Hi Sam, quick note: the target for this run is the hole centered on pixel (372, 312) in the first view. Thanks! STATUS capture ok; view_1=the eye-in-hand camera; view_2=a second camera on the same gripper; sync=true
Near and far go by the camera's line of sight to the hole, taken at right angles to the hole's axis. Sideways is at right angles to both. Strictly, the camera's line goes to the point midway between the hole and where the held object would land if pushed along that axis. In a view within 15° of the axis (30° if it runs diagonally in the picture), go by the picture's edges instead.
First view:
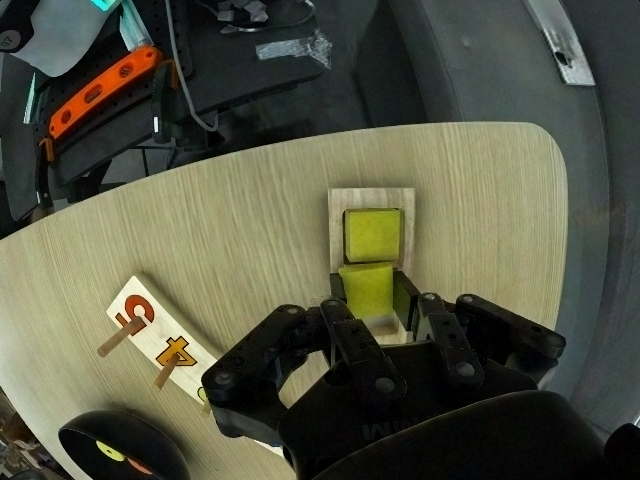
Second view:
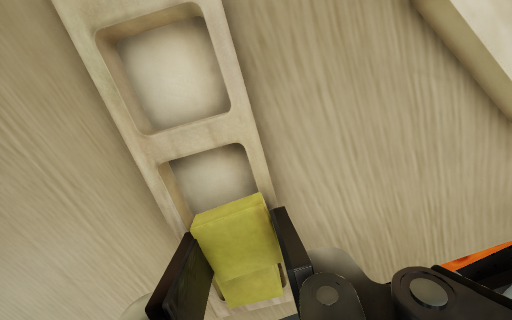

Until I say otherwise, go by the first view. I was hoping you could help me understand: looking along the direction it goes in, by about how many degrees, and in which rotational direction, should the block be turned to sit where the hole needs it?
5° clockwise
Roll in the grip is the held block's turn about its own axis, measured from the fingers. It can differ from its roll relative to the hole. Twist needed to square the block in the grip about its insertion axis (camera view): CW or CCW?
CW
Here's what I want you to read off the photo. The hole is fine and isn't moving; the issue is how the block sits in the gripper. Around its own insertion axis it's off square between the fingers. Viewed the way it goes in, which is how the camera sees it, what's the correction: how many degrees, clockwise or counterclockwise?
5 degrees clockwise
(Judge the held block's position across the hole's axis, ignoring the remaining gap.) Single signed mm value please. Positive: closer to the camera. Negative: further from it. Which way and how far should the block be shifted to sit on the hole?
-21
